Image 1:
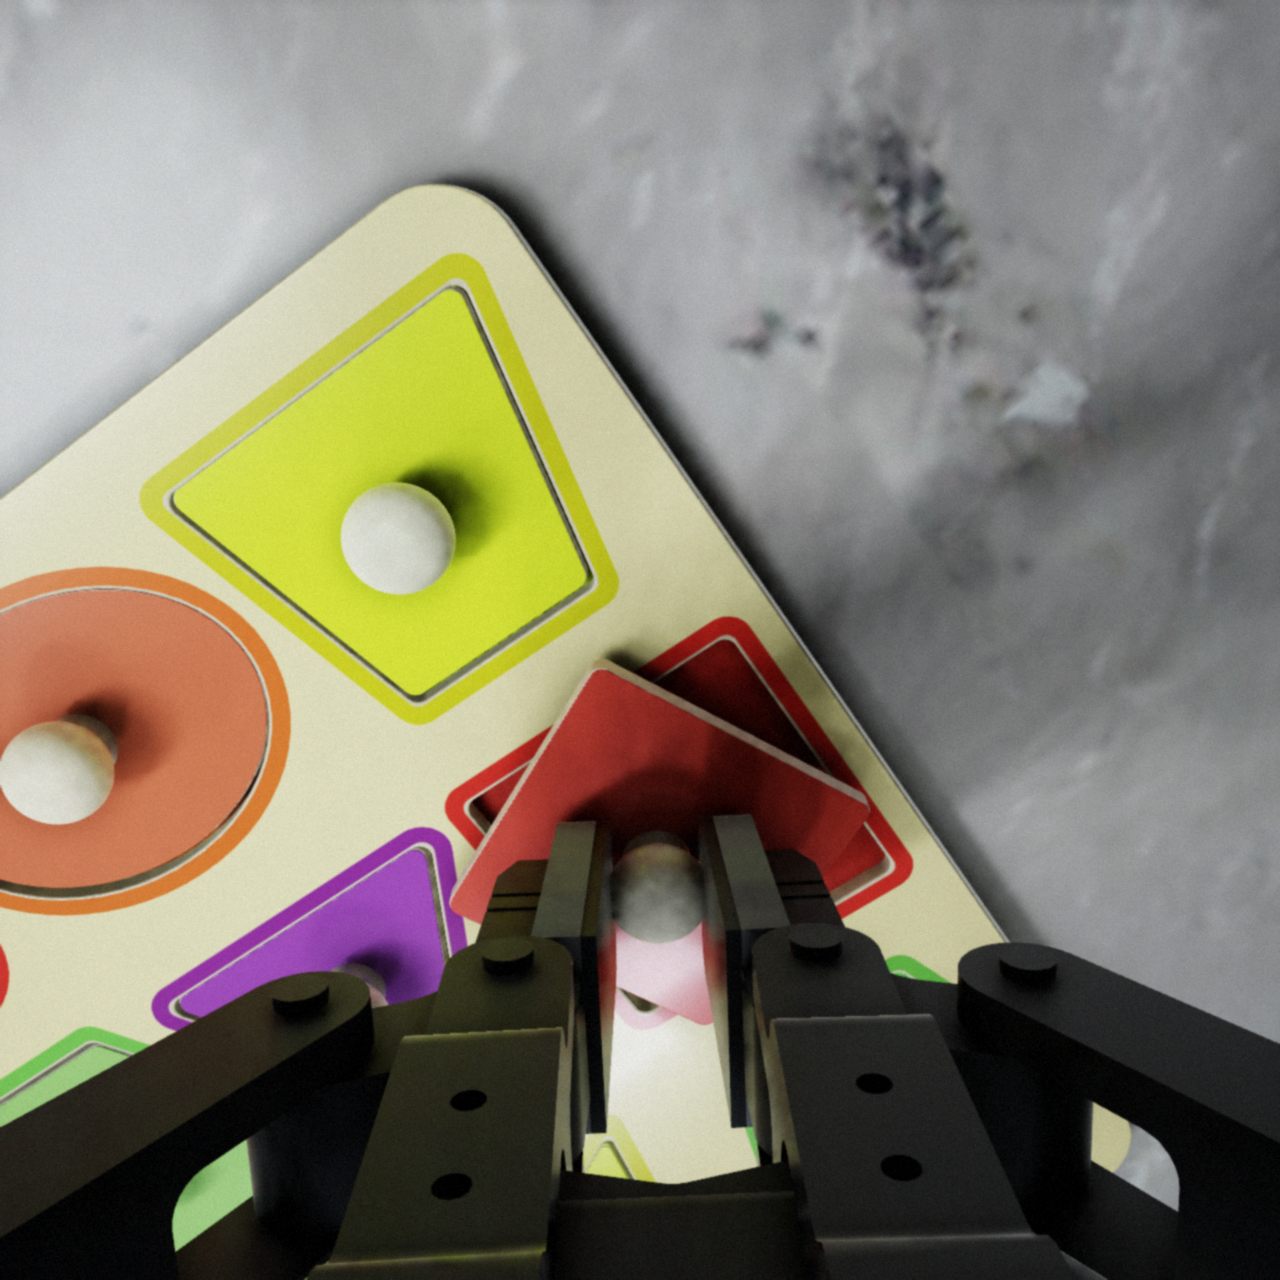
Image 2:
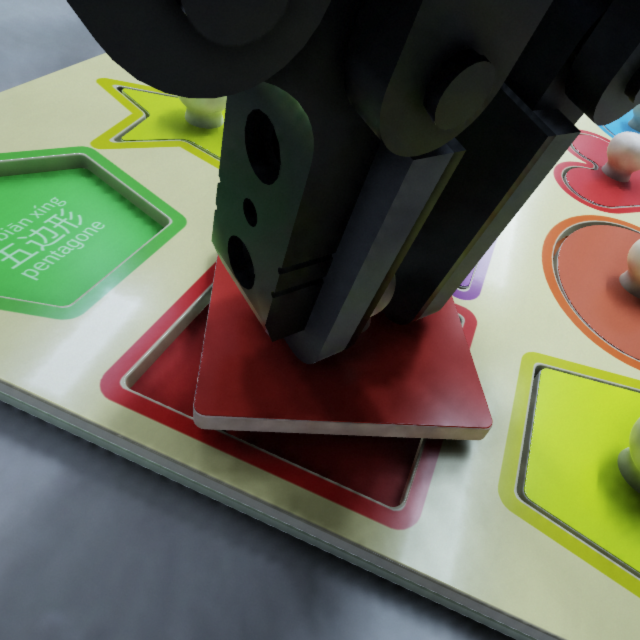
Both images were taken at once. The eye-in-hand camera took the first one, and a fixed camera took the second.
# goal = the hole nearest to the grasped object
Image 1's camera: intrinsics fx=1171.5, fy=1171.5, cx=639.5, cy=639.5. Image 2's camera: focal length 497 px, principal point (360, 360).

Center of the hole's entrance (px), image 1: (683, 837)
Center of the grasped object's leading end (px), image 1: (655, 846)
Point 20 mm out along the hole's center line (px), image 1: (694, 922)
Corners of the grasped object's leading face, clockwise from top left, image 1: (597, 653), (870, 796), (707, 1013), (447, 895)
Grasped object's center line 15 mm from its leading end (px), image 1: (659, 912)
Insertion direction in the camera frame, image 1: [-0.03, -0.36, 0.93]
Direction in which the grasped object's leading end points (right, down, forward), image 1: [-0.02, -0.39, 0.92]
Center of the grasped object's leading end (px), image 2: (339, 329)
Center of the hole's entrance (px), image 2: (318, 345)
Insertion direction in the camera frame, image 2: [-0.22, 0.63, 0.74]
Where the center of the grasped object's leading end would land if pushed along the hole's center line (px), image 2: (337, 338)
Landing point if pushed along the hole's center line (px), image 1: (655, 838)
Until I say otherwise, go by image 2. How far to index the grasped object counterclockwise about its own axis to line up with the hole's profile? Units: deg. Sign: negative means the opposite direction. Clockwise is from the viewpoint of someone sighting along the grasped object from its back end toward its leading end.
-25
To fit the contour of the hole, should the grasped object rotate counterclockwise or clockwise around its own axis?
Clockwise
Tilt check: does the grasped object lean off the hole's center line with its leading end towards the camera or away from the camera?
Towards
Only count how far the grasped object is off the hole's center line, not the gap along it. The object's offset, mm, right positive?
3 mm
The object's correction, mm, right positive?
-3 mm
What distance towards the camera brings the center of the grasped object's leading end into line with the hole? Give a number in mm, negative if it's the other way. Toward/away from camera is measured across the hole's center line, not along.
3
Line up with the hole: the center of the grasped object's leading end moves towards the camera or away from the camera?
Towards
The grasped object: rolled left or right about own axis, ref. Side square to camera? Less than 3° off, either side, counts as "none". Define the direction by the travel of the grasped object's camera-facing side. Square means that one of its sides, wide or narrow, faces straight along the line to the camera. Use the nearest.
Right
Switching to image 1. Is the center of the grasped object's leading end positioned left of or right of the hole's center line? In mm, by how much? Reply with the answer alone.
Left, 4 mm
